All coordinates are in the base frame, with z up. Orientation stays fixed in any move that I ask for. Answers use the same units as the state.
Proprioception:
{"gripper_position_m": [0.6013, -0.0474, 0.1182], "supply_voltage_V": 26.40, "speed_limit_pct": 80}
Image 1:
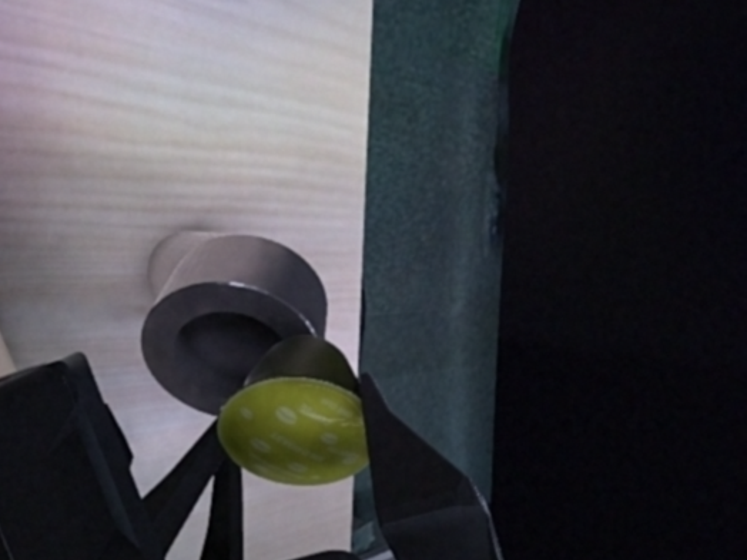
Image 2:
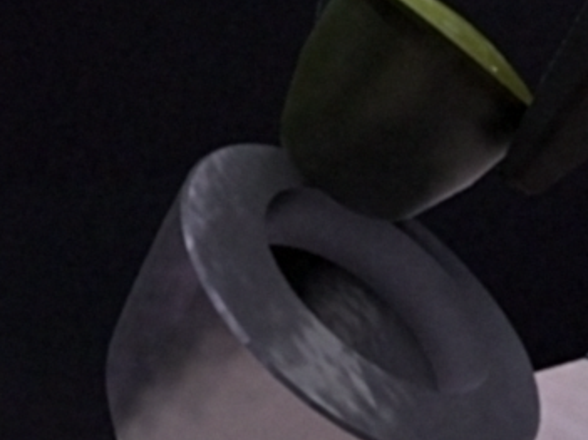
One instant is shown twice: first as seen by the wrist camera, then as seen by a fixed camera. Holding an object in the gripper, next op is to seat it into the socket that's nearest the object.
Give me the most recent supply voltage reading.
26.40 V
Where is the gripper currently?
[0.6013, -0.0474, 0.1182]
